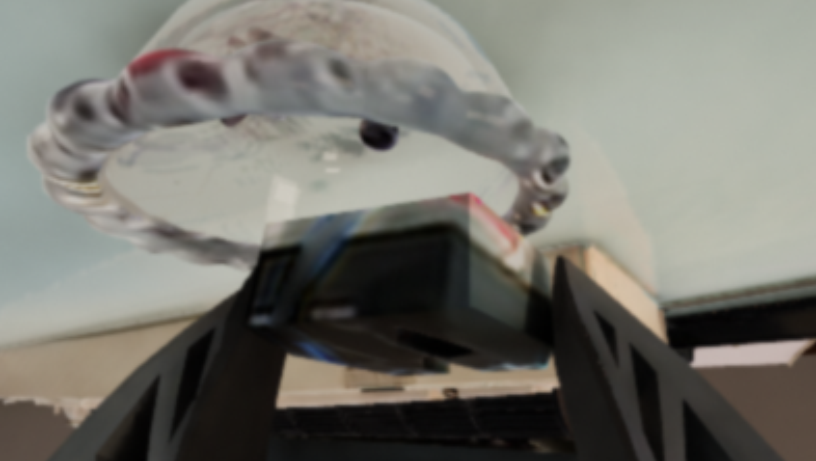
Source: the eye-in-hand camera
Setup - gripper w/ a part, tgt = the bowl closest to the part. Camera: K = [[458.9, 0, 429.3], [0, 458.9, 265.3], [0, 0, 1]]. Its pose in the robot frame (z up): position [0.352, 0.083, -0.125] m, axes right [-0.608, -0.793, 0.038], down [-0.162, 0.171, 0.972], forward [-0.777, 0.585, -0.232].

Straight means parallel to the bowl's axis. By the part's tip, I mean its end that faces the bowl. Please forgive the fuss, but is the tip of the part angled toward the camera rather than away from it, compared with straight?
No

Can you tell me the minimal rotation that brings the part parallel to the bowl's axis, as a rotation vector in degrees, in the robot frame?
[-4, -9, 0]

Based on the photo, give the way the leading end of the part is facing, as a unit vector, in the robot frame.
[-0.15, 0.08, -0.99]

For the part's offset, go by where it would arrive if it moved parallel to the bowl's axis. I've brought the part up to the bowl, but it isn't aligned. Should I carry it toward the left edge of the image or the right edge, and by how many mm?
The left edge, 17.3 mm

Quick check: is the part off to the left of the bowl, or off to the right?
It's off to the right.

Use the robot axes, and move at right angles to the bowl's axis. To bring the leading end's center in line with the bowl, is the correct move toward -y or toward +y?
+y

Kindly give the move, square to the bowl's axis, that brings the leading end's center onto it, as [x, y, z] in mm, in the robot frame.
[11.3, 13.1, 0.0]

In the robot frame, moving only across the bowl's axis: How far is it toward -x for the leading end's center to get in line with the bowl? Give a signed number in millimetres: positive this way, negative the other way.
-11.3

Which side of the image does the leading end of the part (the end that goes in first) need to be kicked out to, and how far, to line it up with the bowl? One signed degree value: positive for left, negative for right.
2.8°
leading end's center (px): [424, 267]
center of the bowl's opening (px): [334, 227]
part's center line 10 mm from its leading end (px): [424, 317]
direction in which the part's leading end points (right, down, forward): [0.00, -0.92, 0.39]
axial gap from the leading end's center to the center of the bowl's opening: 8.5 mm
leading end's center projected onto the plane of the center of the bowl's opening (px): [423, 225]
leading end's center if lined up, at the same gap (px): [334, 269]
